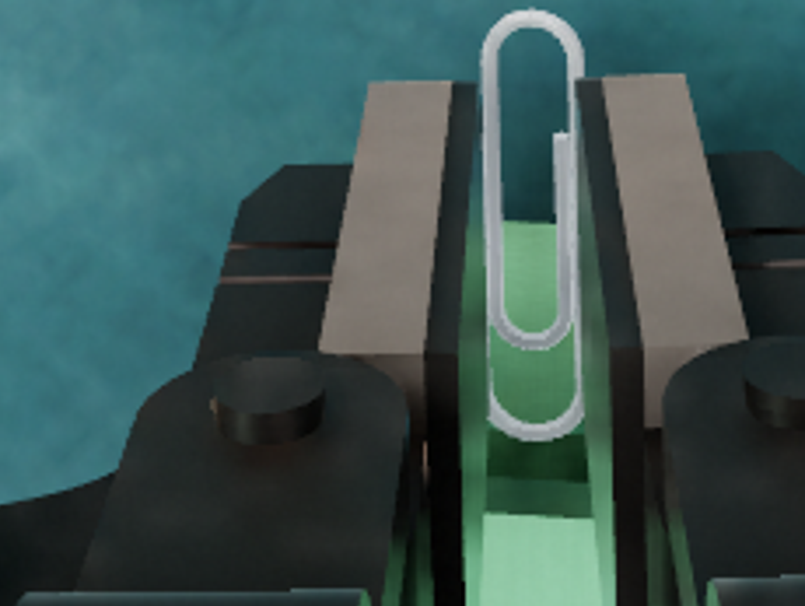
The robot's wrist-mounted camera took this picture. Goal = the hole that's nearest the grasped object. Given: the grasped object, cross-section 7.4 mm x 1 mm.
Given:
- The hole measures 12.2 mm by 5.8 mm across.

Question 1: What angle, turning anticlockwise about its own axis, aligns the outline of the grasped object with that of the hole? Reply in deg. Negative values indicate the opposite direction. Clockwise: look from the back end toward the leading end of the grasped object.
-2.3
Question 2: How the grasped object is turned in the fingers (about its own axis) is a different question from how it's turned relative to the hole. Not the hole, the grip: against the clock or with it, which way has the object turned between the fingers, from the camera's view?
with
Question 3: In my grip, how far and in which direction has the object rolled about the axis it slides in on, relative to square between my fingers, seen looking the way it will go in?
7.6° clockwise
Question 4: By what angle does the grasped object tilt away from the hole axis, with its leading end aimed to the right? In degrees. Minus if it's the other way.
-0.2
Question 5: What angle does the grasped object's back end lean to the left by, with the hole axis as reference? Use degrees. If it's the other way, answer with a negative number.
-0.2
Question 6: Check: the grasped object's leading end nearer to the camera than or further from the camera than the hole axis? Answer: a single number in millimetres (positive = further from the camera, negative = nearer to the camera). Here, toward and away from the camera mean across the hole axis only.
0.2
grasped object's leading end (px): [534, 440]
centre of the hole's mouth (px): [538, 455]
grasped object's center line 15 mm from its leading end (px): [528, 211]
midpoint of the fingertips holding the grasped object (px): [533, 280]
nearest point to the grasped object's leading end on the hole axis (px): [537, 441]
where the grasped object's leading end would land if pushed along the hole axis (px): [535, 453]
